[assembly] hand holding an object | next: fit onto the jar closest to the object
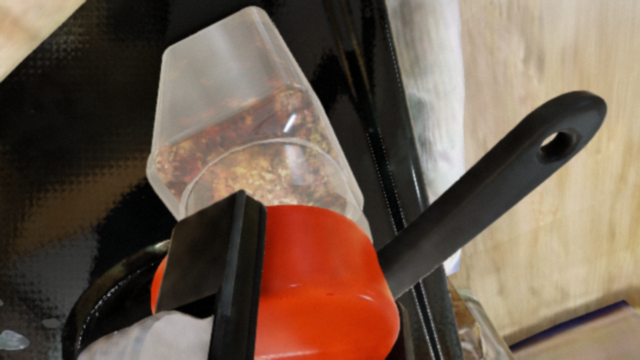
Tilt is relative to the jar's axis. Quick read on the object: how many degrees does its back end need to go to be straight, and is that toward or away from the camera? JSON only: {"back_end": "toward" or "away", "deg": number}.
{"back_end": "toward", "deg": 7}
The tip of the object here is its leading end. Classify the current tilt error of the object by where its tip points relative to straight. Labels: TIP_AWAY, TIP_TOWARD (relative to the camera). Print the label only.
TIP_TOWARD
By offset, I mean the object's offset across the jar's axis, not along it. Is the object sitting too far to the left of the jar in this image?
Yes
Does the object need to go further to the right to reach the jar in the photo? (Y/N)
Y
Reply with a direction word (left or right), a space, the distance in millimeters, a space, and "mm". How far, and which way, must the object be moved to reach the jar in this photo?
right 4.8 mm
